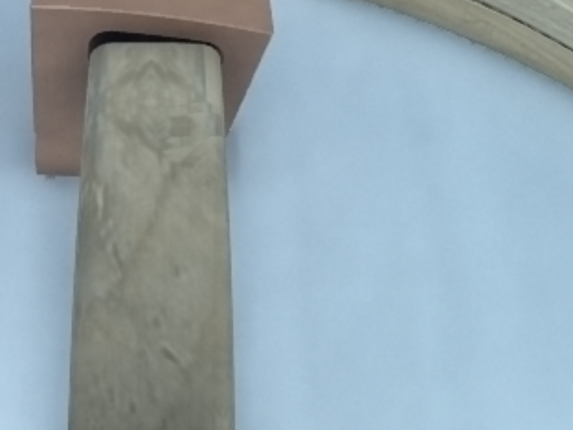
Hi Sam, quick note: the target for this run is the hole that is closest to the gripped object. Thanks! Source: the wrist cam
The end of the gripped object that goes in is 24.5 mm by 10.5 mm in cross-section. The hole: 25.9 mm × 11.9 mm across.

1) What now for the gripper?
Twist the gripped object 8.0° clockwise, as seen from its tail end. Then slide it straight in.

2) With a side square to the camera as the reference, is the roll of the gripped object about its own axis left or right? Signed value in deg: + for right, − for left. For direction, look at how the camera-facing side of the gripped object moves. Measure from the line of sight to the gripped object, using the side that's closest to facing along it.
-0.1

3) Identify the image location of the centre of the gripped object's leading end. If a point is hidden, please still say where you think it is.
(155, 58)

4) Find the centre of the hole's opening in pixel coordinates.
(155, 56)

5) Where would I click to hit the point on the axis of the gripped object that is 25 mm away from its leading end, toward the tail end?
(153, 155)

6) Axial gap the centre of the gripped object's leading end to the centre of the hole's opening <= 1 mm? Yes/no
Yes

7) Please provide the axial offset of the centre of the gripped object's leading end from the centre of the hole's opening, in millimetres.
0.9

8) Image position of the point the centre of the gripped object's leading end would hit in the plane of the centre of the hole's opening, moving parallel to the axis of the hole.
(155, 55)
